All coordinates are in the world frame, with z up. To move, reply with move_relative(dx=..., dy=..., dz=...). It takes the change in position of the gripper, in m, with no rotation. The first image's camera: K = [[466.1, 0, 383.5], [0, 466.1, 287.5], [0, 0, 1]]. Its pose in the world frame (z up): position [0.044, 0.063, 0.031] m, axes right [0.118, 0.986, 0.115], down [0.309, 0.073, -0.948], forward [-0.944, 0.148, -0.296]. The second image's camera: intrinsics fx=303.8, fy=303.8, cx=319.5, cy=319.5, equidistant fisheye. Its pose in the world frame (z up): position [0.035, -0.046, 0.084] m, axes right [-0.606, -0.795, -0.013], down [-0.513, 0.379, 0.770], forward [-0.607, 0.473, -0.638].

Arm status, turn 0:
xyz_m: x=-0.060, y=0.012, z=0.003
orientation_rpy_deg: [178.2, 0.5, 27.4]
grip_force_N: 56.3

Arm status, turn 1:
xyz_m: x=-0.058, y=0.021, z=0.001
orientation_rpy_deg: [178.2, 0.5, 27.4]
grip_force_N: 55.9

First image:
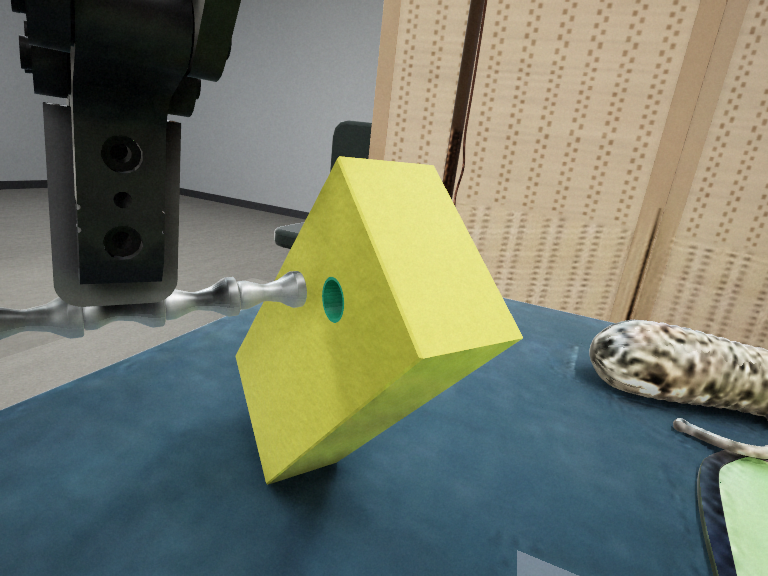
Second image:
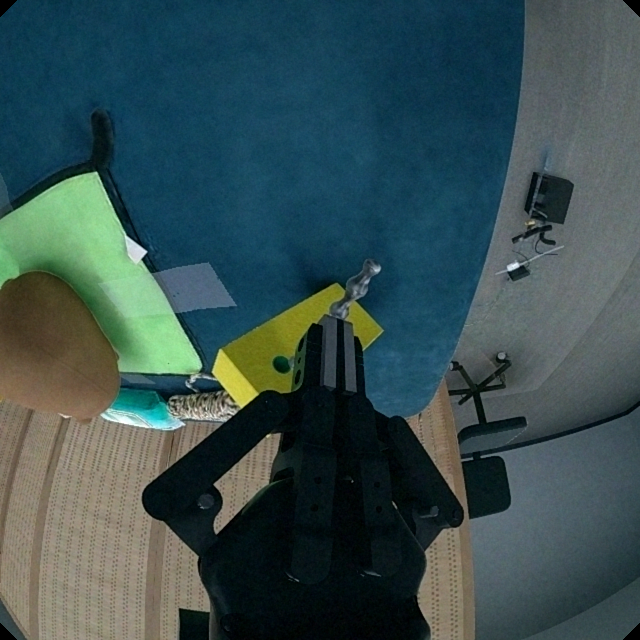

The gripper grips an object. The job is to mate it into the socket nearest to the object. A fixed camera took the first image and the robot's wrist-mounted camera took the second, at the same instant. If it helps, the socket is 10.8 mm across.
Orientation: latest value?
[178.2, 0.5, 27.4]

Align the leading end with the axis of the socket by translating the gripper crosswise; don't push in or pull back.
move_relative(dx=0.006, dy=0.003, dz=-0.002)

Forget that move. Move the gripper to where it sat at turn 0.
move_relative(dx=-0.002, dy=-0.009, dz=0.002)
